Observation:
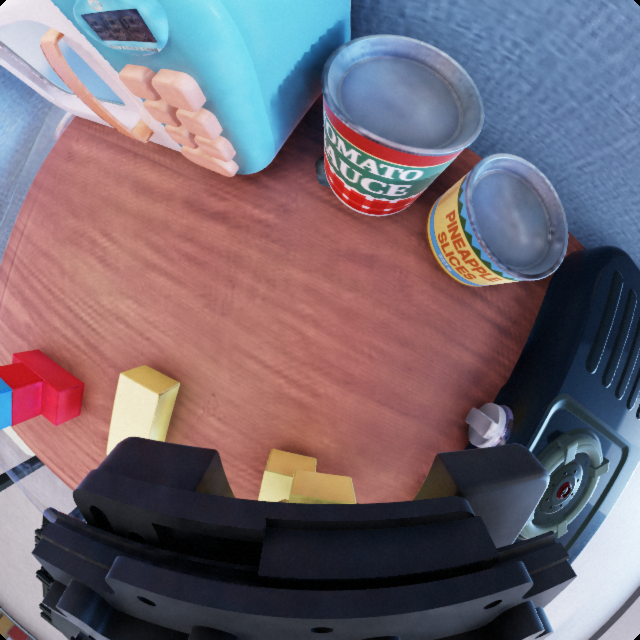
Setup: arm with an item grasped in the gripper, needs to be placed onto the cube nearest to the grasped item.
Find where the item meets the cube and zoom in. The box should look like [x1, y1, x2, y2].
[230, 330, 470, 570]
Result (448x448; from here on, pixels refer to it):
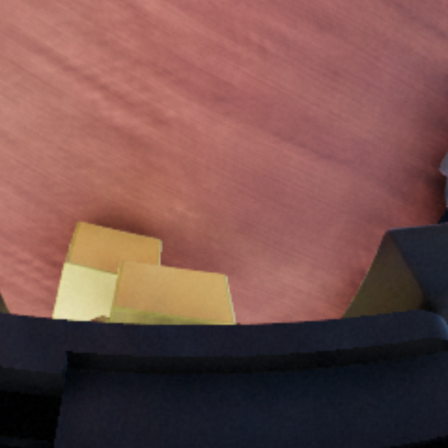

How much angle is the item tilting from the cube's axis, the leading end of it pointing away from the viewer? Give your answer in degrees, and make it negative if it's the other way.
6

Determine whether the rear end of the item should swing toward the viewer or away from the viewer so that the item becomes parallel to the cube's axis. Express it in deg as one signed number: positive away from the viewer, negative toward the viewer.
6

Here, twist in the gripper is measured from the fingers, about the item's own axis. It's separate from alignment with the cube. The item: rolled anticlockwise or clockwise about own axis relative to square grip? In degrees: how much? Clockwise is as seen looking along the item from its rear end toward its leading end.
Clockwise, 8°

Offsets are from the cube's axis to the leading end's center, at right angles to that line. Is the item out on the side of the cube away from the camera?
No

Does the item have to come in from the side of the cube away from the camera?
No

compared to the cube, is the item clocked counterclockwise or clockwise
counterclockwise

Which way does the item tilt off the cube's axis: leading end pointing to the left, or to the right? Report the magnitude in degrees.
Right, 1°

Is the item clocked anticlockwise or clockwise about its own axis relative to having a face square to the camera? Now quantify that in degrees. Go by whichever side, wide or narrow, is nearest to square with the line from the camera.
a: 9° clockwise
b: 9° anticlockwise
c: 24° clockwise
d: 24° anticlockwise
a
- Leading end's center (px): (164, 308)
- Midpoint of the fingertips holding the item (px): (159, 329)
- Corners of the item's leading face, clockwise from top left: (119, 257), (227, 273), (207, 354), (105, 340)
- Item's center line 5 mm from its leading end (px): (164, 317)
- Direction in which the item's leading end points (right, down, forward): [0.00, 0.06, 1.00]
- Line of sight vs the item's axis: 29°
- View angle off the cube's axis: 36°
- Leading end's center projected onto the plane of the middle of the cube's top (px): (164, 299)
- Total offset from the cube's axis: 19.3 mm
